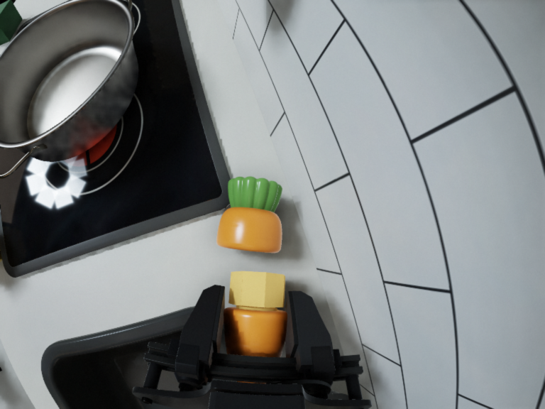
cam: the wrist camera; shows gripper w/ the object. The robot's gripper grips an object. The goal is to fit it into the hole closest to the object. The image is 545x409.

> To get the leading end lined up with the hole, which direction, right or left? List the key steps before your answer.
Leading end at (258, 274), hole at (248, 249)
Gap along the axis ≈ 13.2 mm
Pushed straight in, it lands at (261, 251)
Its miss has a component of 13.3 px right
Scale that way ≈ 1.78 px/mm
Offset = 13.3 / 1.78 = 7.5 mm
Final answer: left
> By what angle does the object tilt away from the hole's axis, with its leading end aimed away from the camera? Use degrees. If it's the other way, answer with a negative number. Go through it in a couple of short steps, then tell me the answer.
Leading end at (258, 274)
30 mm back along its center line: (255, 327)
If it were straight, that would be at (253, 324)
The difference has a component of 3.5 px towards the camera
At about 0.56 px/mm, that's 3.5 / 0.56 = 6.2 mm
Its rear end leans asin(6.2 / 30) = 12° that way, so its leading end points away from the camera
Final answer: +12
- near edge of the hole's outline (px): (247, 250)
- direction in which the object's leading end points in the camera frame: [0.05, -0.93, 0.36]
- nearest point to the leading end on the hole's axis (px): (245, 272)
